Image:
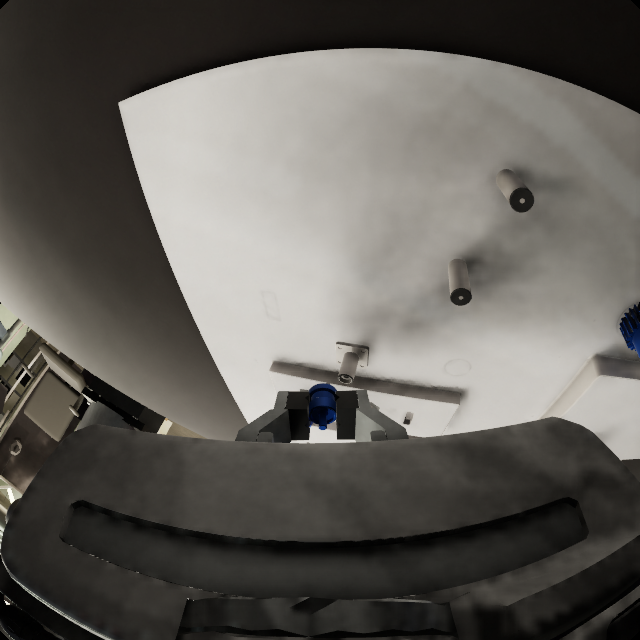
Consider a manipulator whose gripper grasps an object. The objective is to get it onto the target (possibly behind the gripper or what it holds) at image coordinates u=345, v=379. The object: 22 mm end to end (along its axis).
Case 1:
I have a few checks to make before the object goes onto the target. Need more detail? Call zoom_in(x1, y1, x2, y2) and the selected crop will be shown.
zoom_in(280, 350, 400, 470)
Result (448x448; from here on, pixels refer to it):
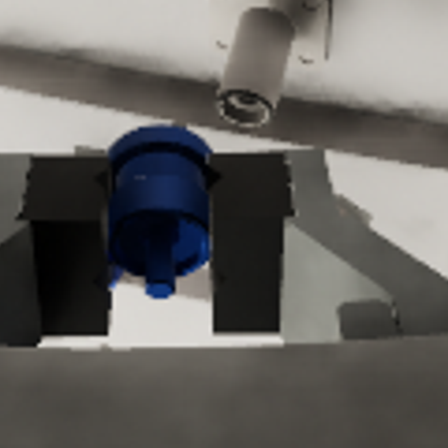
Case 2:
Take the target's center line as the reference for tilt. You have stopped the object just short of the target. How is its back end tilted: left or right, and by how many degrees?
Right, 13°
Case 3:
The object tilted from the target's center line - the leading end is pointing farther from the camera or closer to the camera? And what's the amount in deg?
farther, 17°
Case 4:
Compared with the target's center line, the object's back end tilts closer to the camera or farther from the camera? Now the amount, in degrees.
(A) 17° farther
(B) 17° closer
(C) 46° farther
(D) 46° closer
B
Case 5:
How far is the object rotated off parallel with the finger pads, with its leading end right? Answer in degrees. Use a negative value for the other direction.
0
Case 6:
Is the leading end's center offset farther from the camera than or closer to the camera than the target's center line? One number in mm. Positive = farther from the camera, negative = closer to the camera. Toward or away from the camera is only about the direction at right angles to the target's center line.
1.3
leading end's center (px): (160, 162)
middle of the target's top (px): (243, 111)
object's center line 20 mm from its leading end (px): (159, 278)
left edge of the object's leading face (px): (105, 154)
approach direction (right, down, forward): [0.27, -0.69, 0.67]
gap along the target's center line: 10.6 mm
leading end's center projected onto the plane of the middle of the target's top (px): (181, 98)
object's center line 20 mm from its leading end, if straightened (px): (116, 295)
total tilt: 21°
